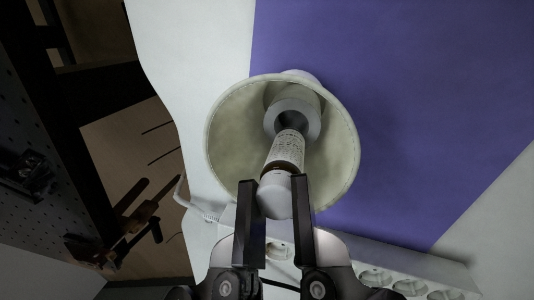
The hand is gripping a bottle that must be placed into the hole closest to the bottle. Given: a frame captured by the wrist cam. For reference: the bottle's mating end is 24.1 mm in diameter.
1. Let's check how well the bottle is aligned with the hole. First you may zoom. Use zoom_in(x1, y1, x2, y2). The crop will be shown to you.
zoom_in(210, 60, 370, 220)
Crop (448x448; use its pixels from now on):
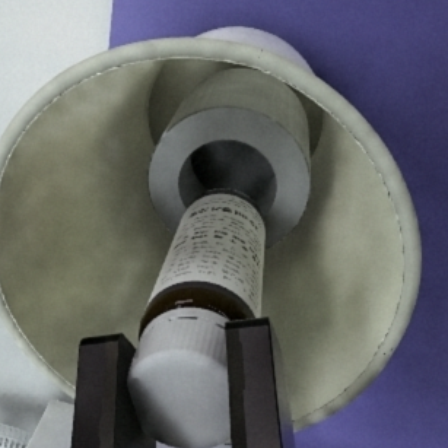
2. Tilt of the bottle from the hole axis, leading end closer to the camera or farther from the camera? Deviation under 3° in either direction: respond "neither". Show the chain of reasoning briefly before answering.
If it were straight, the bottle would be seen about 28° from end-on
It's seen about 23° from end-on
Its tail end leans 28 - 23 = 5° closer to the camera, so its leading end points farther from the camera
Answer: Farther
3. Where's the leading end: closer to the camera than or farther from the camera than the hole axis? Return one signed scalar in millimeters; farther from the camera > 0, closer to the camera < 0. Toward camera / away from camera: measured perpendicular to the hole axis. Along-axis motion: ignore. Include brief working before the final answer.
Leading end at (223, 225), hole at (226, 187)
Gap along the axis ≈ 3.2 mm
Pushed straight in, it lands at (224, 220)
Its miss has a component of 33.1 px farther from the camera
Scale that way ≈ 3.13 px/mm
Offset = 33.1 / 3.13 = 10.6 mm
Answer: 10.6
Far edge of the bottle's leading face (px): (214, 261)
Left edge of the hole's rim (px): (178, 176)
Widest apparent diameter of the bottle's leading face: 82 px
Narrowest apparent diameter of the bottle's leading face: 75 px
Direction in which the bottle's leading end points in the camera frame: [0.19, -0.42, 0.89]
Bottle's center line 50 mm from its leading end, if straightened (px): (198, 332)
